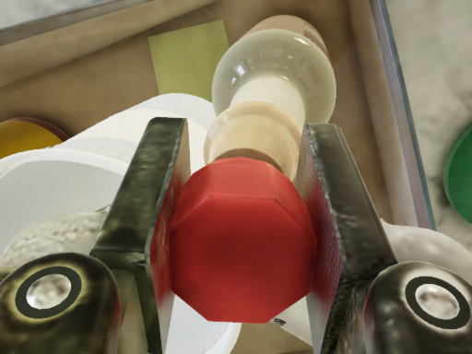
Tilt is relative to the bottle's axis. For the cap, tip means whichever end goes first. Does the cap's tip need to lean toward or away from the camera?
It needs to lean toward the camera.
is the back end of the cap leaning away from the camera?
no
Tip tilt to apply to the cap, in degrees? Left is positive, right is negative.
-7°
